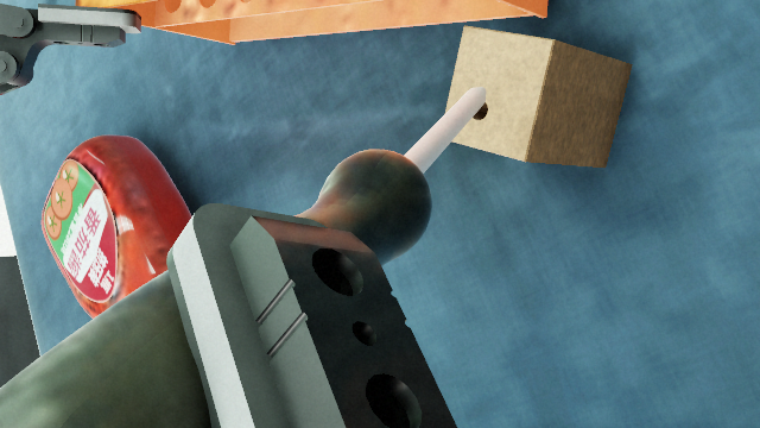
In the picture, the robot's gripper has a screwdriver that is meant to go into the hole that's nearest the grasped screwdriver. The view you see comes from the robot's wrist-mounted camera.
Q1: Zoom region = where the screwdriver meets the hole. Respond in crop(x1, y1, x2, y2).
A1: crop(350, 0, 570, 220)
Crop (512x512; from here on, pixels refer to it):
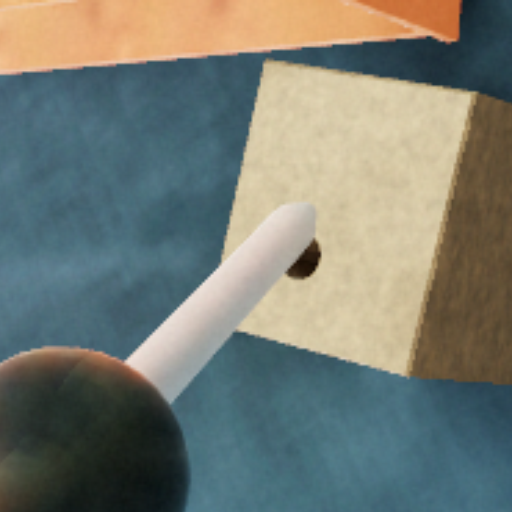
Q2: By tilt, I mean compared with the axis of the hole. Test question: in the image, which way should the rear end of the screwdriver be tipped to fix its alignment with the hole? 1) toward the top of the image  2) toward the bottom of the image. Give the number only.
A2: 1
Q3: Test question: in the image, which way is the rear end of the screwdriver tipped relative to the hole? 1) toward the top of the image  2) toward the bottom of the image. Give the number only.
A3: 2
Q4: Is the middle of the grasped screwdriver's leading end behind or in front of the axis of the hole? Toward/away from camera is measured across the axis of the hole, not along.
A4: In front
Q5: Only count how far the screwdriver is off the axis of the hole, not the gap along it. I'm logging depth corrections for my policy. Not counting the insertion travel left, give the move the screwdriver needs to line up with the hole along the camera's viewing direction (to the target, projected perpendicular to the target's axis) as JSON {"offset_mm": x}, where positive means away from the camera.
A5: {"offset_mm": 8.6}
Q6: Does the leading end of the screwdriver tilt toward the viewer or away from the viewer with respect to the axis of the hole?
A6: Away
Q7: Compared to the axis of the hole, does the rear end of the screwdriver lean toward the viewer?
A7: Yes
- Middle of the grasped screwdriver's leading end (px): [306, 212]
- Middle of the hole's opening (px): [300, 256]
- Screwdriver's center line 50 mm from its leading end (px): [189, 338]
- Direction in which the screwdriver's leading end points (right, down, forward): [0.34, -0.38, 0.86]
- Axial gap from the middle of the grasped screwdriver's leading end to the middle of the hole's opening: 13.3 mm
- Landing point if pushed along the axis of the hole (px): [363, 223]
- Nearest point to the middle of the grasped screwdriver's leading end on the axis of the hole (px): [241, 246]
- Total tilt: 28 deg
